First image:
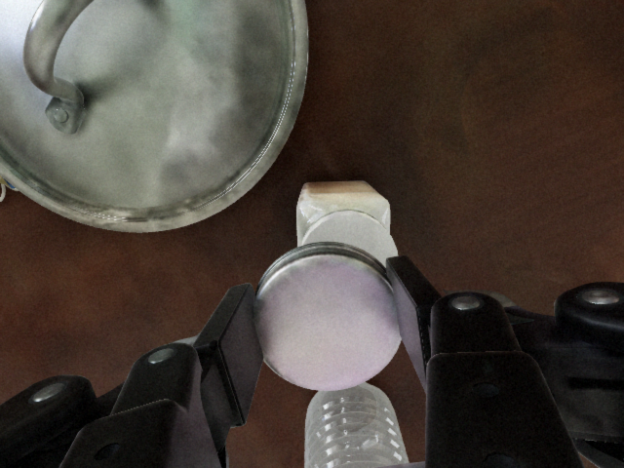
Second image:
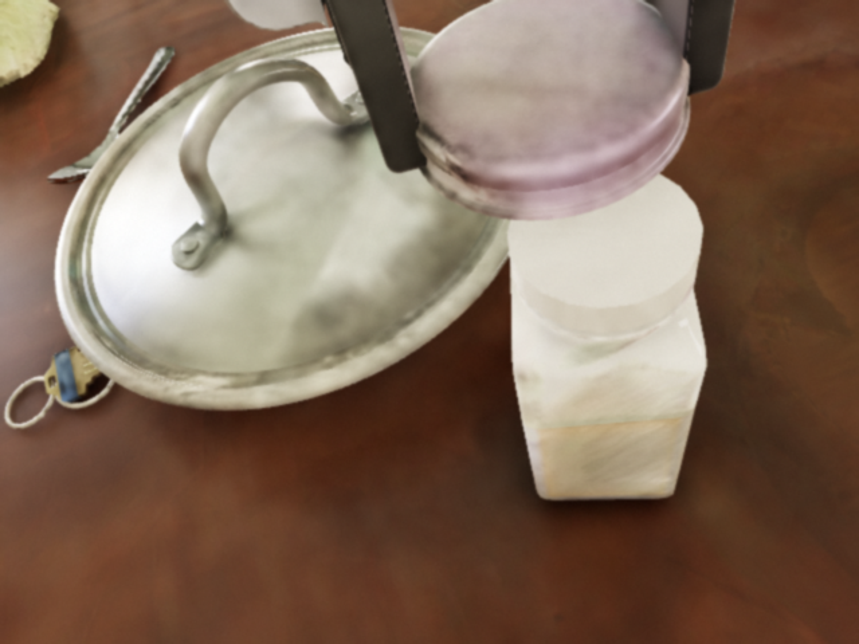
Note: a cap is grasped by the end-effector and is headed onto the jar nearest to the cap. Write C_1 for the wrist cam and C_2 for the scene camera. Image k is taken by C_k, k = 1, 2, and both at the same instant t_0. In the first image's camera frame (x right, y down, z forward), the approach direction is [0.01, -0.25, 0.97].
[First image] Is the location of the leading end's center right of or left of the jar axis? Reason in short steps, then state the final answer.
Leading end at (326, 310), jar at (348, 263)
Gap along the axis ≈ 32.8 mm
Pushed straight on, it lands at (323, 273)
Its miss has a component of 26.2 px left
Scale that way ≈ 2.57 px/mm
Offset = 26.2 / 2.57 = 10.2 mm
Final answer: Left
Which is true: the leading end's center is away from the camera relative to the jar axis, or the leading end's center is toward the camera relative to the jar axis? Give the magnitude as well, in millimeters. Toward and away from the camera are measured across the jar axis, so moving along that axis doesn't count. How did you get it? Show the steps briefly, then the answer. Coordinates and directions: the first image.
The first image: leading end at (326, 310), jar at (348, 263)
The second image: leading end at (545, 120), jar at (602, 229)
Let g be the gap along the axis, d the offset away from the first image's camera, and s the offset to the right in the first image
s ≈ -10.2 mm
In the first image it looks 11.9 mm out along the axis: 0.33 g + 0.94 d + 0.1 s = 11.9
In the second image it looks 18.0 mm out along the axis: 0.65 g - 0.74 d + 0.18 s = 18.0
Solving: g = 33.0 mm, d = 2.2 mm
Final answer: Away, 2.2 mm
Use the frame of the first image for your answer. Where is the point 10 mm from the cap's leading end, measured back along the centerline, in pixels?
(326, 326)
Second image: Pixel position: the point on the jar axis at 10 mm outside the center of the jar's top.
(602, 195)
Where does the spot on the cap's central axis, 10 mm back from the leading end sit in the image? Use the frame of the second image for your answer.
(540, 70)
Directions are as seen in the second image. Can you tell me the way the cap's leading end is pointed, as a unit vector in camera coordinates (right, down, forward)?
[0.21, 0.53, 0.82]
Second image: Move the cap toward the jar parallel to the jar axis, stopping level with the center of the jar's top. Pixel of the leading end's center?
(554, 247)
